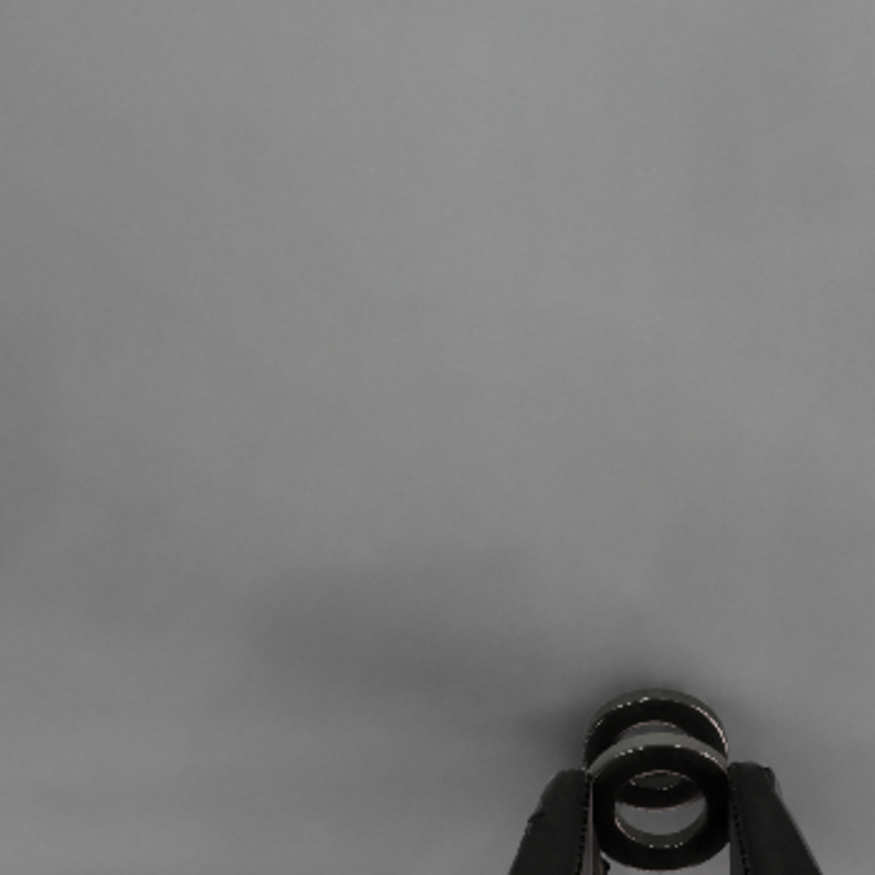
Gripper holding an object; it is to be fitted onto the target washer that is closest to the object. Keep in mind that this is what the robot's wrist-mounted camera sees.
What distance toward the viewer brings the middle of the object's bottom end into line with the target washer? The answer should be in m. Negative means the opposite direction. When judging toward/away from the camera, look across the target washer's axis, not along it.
-0.0021

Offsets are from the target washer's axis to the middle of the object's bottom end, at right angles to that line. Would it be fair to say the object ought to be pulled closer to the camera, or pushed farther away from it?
pushed

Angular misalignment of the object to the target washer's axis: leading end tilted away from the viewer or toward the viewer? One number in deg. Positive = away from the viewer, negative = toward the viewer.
3
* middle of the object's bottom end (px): [660, 798]
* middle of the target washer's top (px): [655, 757]
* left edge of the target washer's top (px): [581, 758]
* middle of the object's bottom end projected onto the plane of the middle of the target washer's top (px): [659, 745]
